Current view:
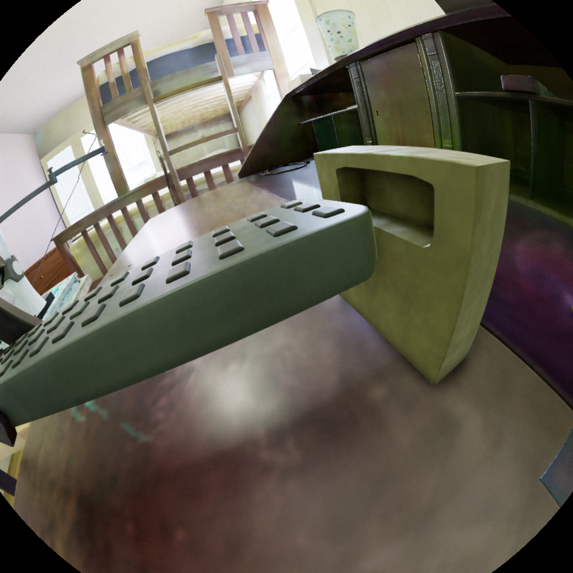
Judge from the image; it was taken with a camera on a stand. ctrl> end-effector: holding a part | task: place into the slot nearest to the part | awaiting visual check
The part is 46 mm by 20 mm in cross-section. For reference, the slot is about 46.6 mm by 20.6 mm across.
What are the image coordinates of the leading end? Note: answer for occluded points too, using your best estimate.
(340, 225)
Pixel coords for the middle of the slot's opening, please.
(377, 200)
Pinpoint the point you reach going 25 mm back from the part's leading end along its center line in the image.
(269, 252)
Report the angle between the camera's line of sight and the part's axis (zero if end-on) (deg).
62.3
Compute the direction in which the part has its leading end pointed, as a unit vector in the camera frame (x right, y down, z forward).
[0.90, -0.40, 0.18]
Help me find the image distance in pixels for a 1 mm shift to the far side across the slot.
1.8
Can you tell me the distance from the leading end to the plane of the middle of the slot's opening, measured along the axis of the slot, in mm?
13.5
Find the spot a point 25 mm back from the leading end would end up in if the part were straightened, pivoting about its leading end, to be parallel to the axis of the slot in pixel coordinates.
(269, 252)
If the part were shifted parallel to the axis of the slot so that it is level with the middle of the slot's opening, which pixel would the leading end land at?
(371, 214)
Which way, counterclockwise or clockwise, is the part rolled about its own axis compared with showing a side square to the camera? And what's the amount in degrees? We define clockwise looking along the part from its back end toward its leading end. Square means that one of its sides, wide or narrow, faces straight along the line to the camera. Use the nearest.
19.4 degrees clockwise
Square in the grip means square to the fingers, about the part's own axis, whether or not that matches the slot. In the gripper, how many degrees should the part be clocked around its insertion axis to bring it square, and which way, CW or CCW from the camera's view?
7.5° CW
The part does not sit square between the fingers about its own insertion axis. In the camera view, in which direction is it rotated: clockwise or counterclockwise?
Counterclockwise
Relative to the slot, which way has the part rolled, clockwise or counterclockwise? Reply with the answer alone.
Counterclockwise
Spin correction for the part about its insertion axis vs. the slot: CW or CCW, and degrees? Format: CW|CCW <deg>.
CW 5.7
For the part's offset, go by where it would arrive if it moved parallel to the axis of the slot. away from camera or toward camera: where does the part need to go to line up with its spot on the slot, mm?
toward camera, 5.8 mm
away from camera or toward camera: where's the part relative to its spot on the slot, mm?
away from camera, 5.8 mm
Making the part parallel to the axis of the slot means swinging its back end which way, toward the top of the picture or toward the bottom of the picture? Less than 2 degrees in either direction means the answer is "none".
none
